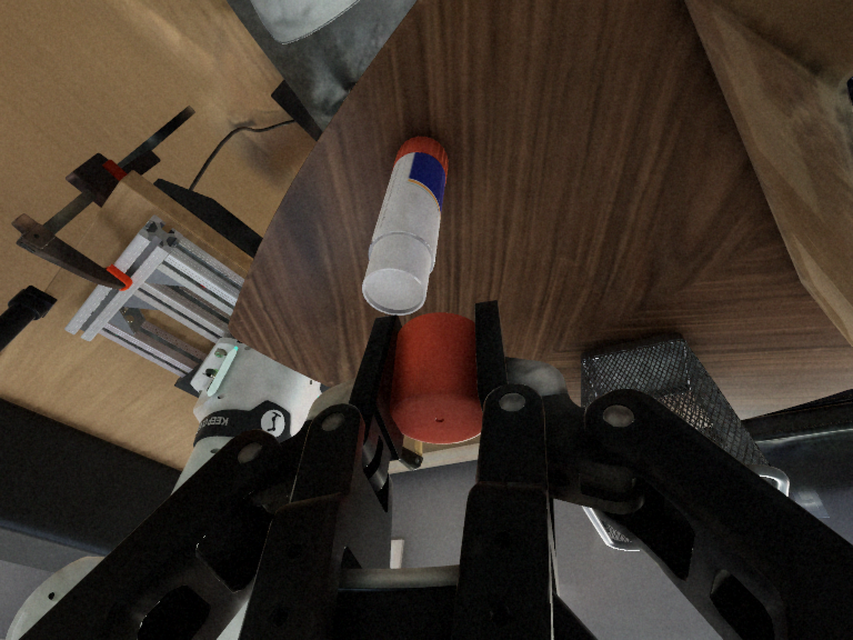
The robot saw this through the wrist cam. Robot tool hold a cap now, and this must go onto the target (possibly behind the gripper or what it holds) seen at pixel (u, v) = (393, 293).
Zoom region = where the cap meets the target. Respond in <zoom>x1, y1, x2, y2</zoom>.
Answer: <zoom>290, 120, 610, 440</zoom>
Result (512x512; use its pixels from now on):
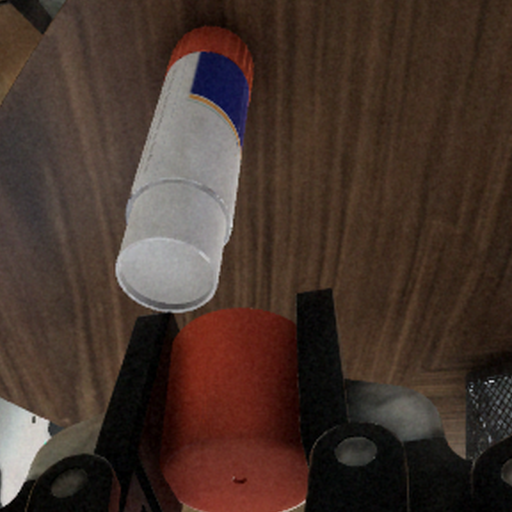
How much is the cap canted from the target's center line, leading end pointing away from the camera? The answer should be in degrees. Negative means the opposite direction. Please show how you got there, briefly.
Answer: Leading end at [242, 357]
20 mm back along its center line: [240, 449]
If it were straight, that would be at [234, 450]
The difference has a component of 1.6 px towards the camera
At about 3.28 px/mm, that's 1.6 / 3.28 = 0.5 mm
Its rear end leans asin(0.5 / 20) = 1° that way, so its leading end points away from the camera
=> 1
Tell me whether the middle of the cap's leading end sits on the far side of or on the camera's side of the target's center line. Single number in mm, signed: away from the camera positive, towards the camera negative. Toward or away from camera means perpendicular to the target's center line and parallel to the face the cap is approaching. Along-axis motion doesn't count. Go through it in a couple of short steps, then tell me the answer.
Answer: Leading end at [242, 357], target at [166, 277]
Gap along the axis ≈ 27.8 mm
Pushed straight on, it lands at [251, 257]
Its miss has a component of 32.7 px towards the camera
Scale that way ≈ 3.34 px/mm
Offset = 32.7 / 3.34 = 9.8 mm
=> -9.8
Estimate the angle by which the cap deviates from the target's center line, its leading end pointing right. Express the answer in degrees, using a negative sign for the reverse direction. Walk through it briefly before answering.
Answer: Leading end at [242, 357]
20 mm back along its center line: [240, 449]
If it were straight, that would be at [234, 450]
The difference has a component of 5.7 px right
At about 6.02 px/mm, that's 5.7 / 6.02 = 0.9 mm
Its rear end leans asin(0.9 / 20) = 3° that way, so its leading end points left
=> -3
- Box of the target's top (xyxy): [115, 237, 217, 312]
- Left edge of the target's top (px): [115, 269]
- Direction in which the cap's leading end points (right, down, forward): [0.04, -0.72, 0.69]
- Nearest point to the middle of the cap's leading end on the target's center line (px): [145, 375]
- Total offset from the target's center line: 20.2 mm
